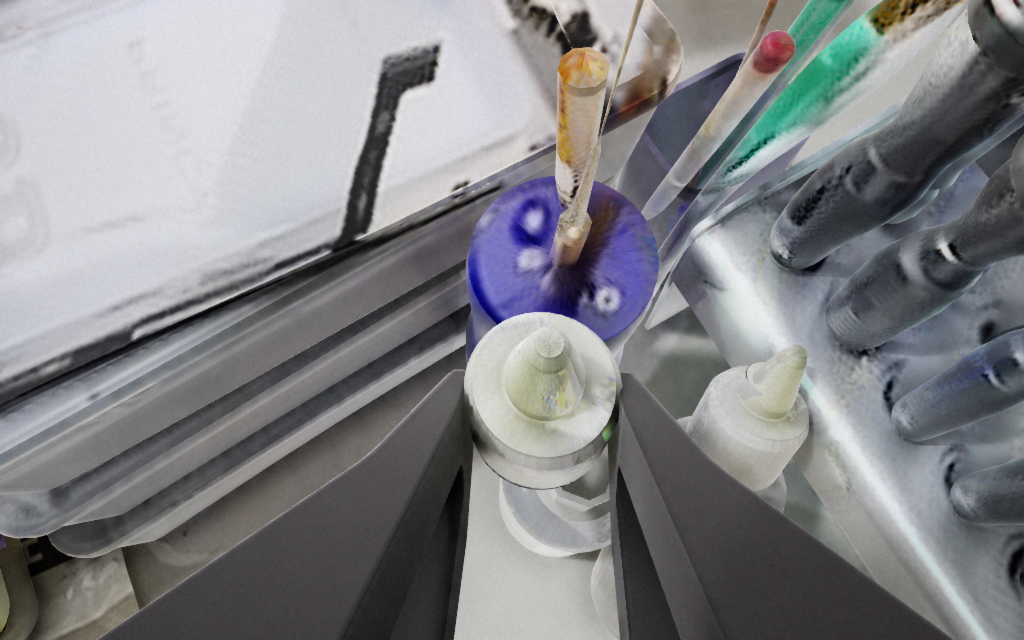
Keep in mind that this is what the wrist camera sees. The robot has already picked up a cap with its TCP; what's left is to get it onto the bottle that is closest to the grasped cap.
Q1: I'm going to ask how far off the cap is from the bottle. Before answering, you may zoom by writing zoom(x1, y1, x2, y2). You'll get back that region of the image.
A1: zoom(440, 300, 740, 600)
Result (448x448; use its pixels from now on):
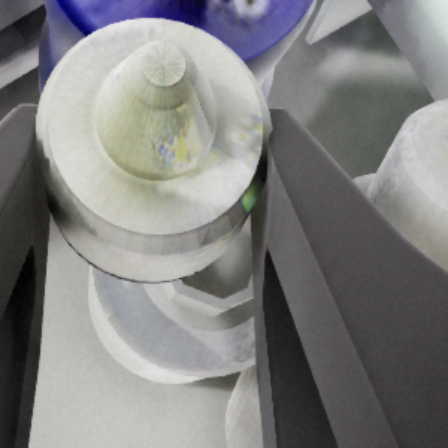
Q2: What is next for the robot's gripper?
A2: Tilt the cap's rear end 4.5 degrees toward the bottom of the picture, pivoting on its lower end. Shift the cap 11 mm right and 3 mm toward the bottom of the picture. Then push it straight on.
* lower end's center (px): (146, 180)
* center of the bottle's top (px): (219, 243)
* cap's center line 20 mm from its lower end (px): (149, 128)
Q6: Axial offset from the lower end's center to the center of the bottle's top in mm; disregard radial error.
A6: Hard to tell from nearly end-on: about 25 to 42 mm. A look from the side would help.
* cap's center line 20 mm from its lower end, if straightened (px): (152, 145)
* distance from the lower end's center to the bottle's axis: 12 mm
